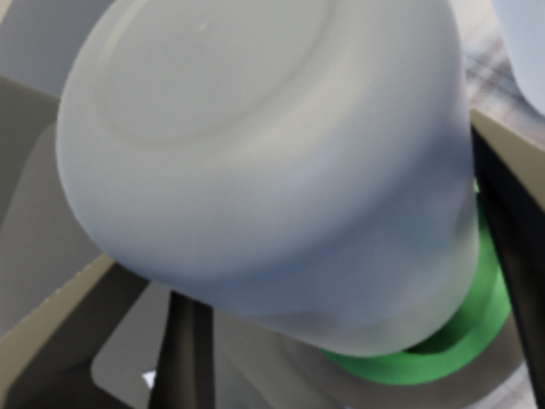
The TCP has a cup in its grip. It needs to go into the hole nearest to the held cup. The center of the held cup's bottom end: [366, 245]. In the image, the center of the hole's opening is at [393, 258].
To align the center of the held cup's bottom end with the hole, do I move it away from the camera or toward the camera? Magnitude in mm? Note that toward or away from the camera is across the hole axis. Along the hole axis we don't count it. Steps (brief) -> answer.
Leading end at [366, 245], hole at [393, 258]
Gap along the axis ≈ 16.9 mm
Pushed straight in, it lands at [386, 250]
Its miss has a component of 8.5 px away from the camera
Scale that way ≈ 2.58 px/mm
Offset = 8.5 / 2.58 = 3.3 mm
Final answer: toward, 3.3 mm
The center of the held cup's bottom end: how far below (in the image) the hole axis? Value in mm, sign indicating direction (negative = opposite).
-2.0
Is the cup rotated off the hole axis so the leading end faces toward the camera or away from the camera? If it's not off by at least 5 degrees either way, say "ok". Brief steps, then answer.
Leading end at [366, 245]
50 mm back along its center line: [319, 181]
If it were straight, that would be at [276, 220]
The difference has a component of 26.6 px toward the camera
At about 3.49 px/mm, that's 26.6 / 3.49 = 7.6 mm
Its rear end leans asin(7.6 / 50) = 9° that way, so its leading end points away from the camera
Final answer: away
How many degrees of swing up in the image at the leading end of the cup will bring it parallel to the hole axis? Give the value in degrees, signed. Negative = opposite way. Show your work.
Leading end at [366, 245]
50 mm back along its center line: [319, 181]
If it were straight, that would be at [276, 220]
The difference has a component of 47.8 px up in the image
At about 4.28 px/mm, that's 47.8 / 4.28 = 11.2 mm
Its rear end leans asin(11.2 / 50) = 13° that way, so its leading end points down in the image
Final answer: 13
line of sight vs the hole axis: 23 degrees
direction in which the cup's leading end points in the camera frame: [0.25, 0.37, 0.90]
